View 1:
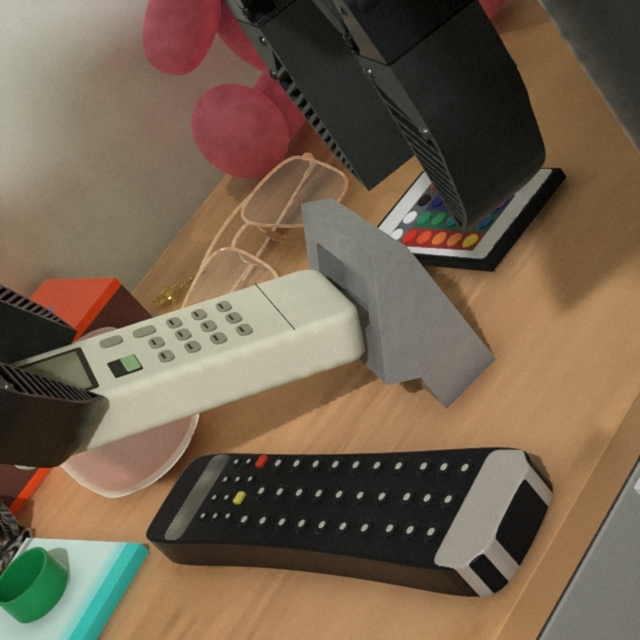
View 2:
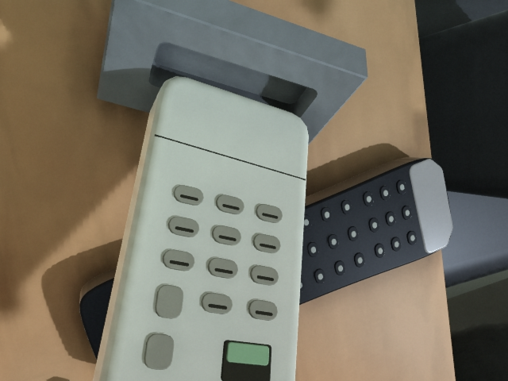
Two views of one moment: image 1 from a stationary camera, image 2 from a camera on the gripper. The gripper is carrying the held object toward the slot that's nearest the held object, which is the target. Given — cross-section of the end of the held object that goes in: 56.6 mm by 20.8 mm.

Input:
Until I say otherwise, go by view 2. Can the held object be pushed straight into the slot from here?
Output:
No. Swing the held object's back end 6° closer to the camera, pivoting on its leading end. Turn it 3° counterclockwise, as seen from its back end. Move the held object 8.6 mm closer to the camera. Then slide it straight in.
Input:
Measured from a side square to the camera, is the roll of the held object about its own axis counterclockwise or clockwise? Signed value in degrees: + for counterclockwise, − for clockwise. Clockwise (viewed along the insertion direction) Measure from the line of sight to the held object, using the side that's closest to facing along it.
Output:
-17
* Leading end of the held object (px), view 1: (342, 308)
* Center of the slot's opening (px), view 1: (342, 286)
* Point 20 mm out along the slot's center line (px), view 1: (294, 297)
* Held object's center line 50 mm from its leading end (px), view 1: (223, 348)
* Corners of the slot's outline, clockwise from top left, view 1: (315, 241), (364, 278), (371, 335), (322, 293)
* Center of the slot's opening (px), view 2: (233, 87)
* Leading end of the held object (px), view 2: (232, 106)
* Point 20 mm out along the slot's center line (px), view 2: (229, 132)
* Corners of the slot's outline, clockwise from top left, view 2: (159, 39), (320, 91), (293, 126), (146, 83)
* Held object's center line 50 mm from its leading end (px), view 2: (216, 233)
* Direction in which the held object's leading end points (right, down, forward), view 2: [0.09, -0.91, 0.41]
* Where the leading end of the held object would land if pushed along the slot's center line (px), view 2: (232, 103)
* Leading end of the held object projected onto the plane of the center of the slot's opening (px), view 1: (346, 307)
